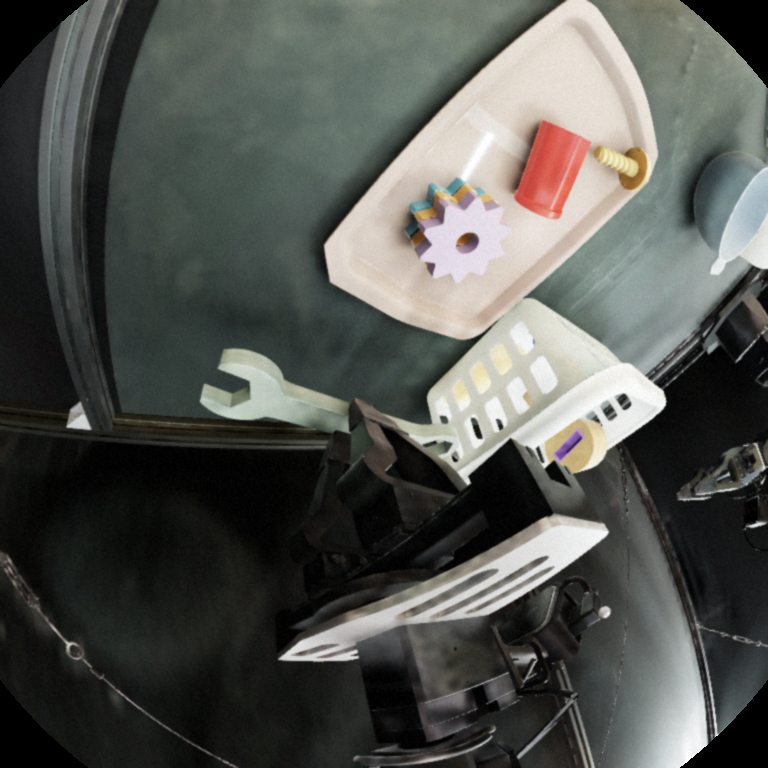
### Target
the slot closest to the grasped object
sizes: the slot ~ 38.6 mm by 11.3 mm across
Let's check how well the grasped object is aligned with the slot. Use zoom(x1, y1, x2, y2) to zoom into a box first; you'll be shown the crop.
zoom(220, 190, 650, 620)
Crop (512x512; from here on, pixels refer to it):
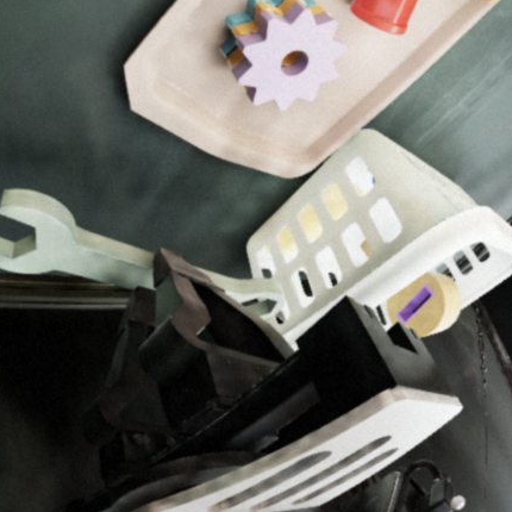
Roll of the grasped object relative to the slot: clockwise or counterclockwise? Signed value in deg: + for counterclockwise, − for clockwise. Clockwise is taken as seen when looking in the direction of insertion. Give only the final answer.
-13
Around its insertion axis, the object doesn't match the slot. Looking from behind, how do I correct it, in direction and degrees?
Counter-clockwise by 13°
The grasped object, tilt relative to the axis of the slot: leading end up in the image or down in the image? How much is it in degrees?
11 degrees down
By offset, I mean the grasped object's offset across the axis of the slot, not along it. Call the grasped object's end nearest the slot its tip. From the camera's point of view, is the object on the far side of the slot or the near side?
The far side
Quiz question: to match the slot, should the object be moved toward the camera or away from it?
Toward it
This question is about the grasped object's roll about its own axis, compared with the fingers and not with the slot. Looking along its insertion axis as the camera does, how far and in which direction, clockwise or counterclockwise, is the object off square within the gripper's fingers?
It's 14° clockwise off square in the fingers.
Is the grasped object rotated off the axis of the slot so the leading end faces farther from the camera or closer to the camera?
Farther
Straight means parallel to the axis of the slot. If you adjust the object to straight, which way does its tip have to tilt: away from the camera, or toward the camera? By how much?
Toward the camera, 3 degrees
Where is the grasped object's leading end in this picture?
[272, 307]
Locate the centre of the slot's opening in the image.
[415, 304]
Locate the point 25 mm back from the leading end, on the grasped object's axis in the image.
[243, 299]
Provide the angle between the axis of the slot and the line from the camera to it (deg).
23
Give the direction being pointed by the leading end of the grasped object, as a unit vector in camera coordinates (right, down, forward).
[0.77, 0.30, 0.56]
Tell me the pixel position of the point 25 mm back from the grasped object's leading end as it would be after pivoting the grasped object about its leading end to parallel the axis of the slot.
[241, 308]
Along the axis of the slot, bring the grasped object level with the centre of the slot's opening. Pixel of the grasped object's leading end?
[411, 300]
